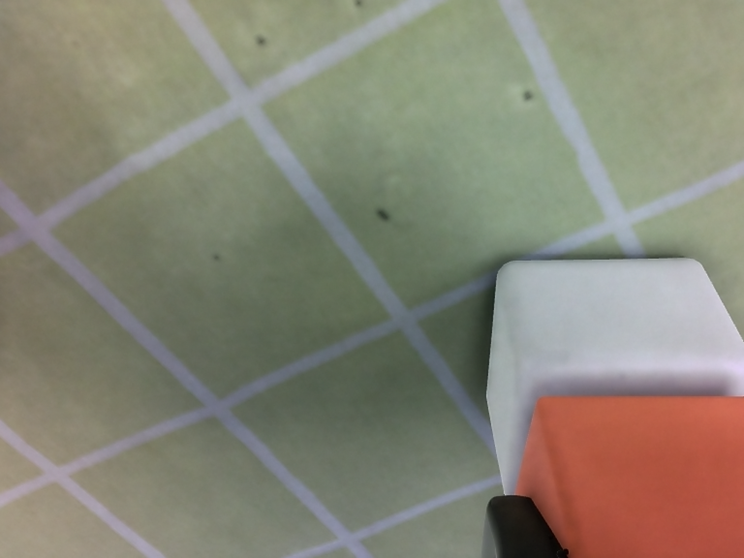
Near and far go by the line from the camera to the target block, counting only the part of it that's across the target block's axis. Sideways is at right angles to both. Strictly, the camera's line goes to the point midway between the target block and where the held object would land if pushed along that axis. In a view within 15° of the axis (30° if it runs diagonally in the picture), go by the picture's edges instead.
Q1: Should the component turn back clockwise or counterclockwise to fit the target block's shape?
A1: counterclockwise
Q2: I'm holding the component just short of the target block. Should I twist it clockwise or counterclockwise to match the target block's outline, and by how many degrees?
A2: Counterclockwise, 2 degrees.
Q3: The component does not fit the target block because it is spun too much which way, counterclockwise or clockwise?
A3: clockwise
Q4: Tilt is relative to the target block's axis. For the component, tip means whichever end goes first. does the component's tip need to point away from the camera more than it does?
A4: yes
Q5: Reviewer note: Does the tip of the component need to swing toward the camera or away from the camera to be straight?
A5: The tip needs to swing 5° away from the camera.
